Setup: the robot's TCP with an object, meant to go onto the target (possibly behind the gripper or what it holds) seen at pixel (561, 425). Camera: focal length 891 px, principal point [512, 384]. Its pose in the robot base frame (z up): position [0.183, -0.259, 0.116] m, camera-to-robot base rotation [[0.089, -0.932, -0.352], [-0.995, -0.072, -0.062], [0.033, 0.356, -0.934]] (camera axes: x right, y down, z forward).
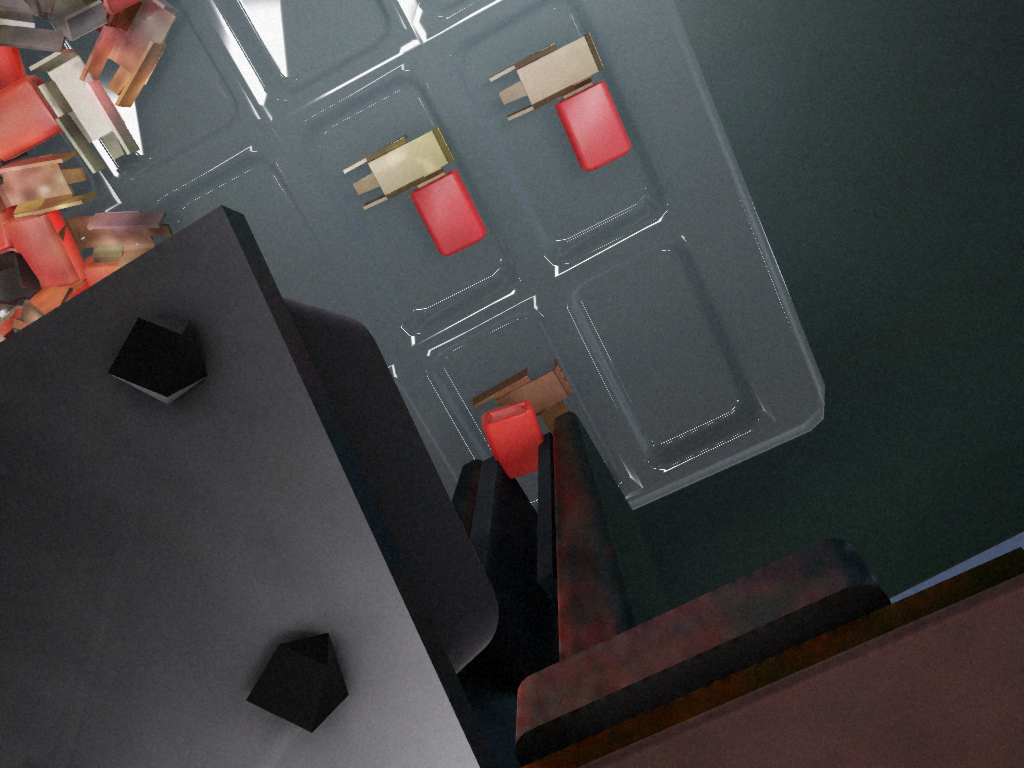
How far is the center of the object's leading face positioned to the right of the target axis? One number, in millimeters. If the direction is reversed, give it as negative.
-7.5
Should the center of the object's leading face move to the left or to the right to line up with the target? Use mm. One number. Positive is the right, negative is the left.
7.5
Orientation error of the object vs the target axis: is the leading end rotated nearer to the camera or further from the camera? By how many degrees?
10 degrees nearer
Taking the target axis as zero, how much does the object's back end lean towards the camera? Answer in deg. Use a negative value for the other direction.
-10
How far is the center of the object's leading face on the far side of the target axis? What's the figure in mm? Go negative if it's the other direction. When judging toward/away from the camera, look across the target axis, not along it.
-4.6
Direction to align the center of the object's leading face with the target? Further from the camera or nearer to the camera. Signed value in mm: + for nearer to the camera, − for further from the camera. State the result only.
-4.6
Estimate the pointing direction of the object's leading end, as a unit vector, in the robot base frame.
[0.17, 0.07, -0.98]
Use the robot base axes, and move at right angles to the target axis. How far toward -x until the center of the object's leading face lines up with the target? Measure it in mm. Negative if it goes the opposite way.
2.7
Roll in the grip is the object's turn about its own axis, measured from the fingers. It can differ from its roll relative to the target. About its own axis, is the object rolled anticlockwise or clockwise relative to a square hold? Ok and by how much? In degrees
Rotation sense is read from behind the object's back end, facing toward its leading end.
13 degrees clockwise
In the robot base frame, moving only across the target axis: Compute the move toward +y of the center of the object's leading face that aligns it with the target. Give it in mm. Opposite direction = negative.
-8.3
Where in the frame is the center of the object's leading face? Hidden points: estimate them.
[515, 432]
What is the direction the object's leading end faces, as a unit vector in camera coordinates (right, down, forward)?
[-0.09, -0.51, 0.85]
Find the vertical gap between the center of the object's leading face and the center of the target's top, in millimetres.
10.2
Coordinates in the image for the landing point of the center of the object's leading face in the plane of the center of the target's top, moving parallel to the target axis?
[513, 407]
